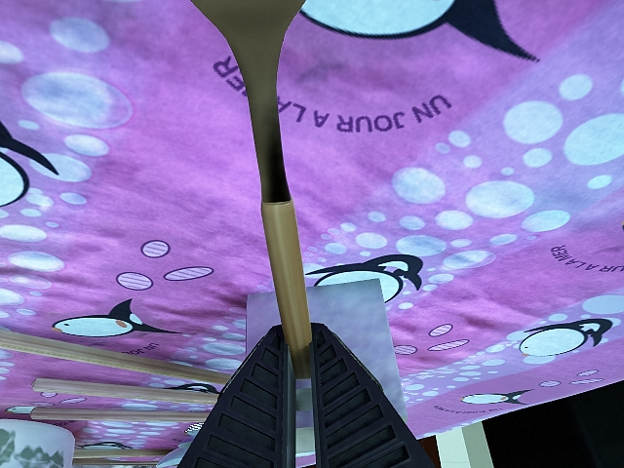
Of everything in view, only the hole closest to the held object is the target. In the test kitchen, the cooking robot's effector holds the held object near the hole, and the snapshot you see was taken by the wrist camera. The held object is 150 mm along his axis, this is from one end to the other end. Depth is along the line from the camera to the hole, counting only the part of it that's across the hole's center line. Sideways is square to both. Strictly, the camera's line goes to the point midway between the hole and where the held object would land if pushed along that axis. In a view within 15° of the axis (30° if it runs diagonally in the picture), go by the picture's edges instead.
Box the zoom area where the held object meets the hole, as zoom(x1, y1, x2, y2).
zoom(270, 340, 370, 440)
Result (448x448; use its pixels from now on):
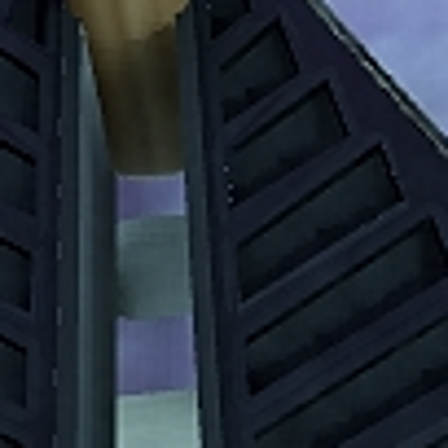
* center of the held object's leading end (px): [154, 153]
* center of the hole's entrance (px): [155, 266]
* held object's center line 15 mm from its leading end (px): [139, 60]
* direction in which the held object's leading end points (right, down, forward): [0.05, 0.65, 0.76]
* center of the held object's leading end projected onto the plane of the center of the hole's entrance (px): [201, 258]
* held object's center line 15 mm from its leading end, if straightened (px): [119, 76]
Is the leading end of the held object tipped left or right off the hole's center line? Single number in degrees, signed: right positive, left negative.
-6
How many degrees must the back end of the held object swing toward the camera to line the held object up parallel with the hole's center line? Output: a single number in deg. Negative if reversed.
1
